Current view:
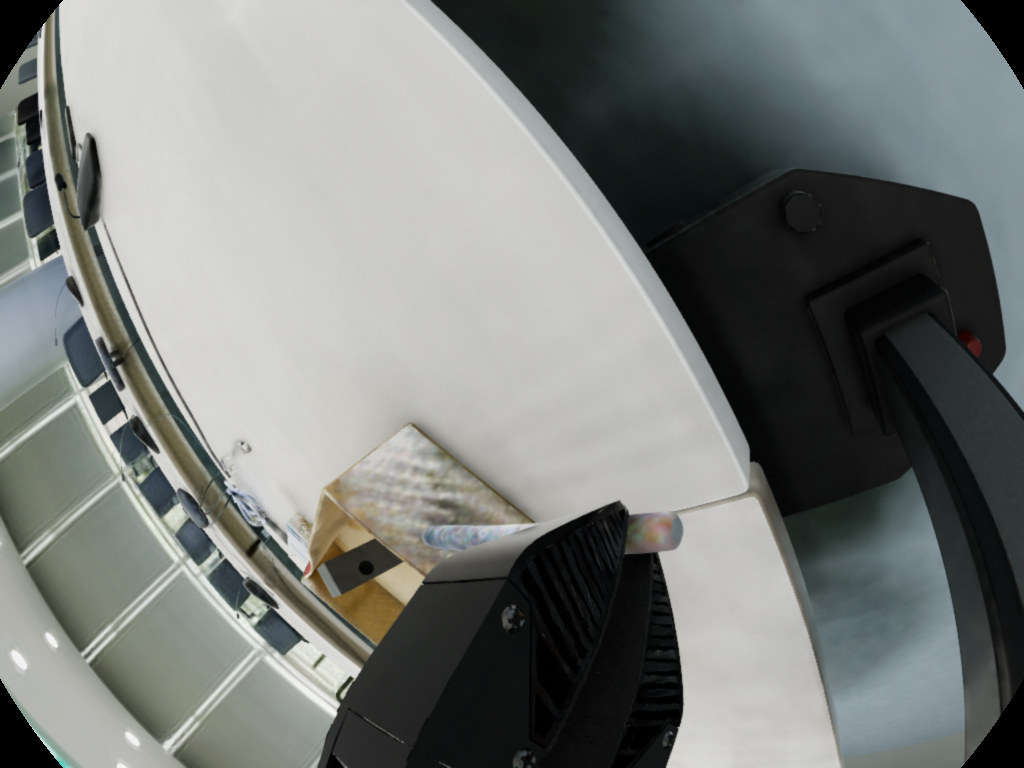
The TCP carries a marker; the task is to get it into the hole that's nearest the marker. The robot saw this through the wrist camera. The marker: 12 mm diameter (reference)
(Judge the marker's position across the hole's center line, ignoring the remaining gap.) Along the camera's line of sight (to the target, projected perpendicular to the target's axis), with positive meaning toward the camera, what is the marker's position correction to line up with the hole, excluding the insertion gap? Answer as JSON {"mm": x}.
{"mm": -2}

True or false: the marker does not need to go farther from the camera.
False

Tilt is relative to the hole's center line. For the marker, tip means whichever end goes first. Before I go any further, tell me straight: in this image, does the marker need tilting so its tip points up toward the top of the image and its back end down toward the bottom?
No

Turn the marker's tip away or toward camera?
toward

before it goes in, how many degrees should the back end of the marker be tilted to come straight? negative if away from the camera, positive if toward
-5.6°
